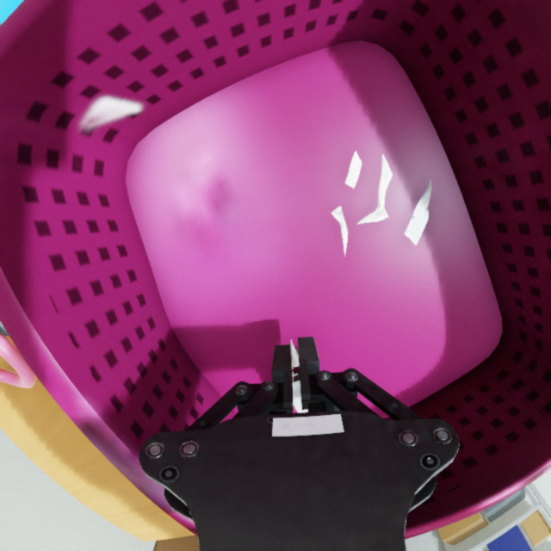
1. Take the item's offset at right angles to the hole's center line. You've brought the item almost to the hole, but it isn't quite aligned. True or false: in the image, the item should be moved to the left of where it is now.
True
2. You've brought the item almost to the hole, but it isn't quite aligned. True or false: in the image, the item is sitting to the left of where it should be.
False
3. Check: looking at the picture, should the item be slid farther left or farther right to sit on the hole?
Farther left
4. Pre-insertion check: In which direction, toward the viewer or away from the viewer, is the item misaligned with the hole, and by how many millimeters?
Toward the viewer, 2.1 mm
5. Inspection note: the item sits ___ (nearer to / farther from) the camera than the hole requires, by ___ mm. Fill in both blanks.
Nearer to, 2.1 mm
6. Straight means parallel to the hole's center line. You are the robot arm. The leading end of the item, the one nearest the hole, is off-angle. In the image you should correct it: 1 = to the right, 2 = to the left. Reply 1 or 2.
1
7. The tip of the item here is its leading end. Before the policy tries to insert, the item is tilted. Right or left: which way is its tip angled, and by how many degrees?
Left, 13 degrees
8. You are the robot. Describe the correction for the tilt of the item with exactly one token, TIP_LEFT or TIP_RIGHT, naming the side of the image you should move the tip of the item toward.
TIP_RIGHT
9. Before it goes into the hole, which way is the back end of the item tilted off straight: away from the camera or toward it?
The back end is tilted 8° toward the camera.
